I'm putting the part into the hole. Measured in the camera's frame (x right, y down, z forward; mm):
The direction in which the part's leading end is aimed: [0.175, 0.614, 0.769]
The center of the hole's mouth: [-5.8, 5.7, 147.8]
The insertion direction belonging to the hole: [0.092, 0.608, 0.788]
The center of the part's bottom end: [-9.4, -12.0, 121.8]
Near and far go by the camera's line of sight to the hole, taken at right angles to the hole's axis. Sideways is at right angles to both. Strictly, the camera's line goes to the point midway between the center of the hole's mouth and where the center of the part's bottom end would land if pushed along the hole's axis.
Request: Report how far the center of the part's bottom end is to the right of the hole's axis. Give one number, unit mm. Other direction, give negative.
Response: -1.0

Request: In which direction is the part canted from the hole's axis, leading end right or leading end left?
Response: right

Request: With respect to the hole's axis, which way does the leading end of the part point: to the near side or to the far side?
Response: near side
